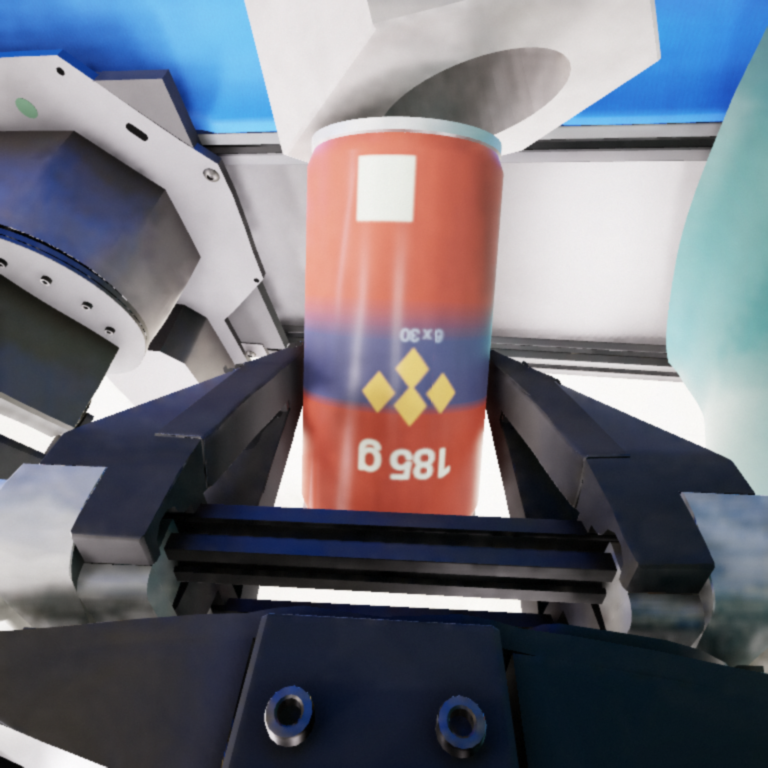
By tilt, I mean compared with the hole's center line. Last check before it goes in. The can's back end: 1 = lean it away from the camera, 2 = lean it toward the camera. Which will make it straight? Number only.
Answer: 2
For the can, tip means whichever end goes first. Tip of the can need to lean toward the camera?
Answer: No
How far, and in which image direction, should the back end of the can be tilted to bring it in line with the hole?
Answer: 17.5° to the right
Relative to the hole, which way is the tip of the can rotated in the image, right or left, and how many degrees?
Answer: Right, 17.5 degrees
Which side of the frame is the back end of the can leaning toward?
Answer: Left
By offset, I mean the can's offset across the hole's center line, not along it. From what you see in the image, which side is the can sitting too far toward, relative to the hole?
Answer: The left
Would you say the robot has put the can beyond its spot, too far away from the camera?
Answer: No
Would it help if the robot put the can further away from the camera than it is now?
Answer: Yes
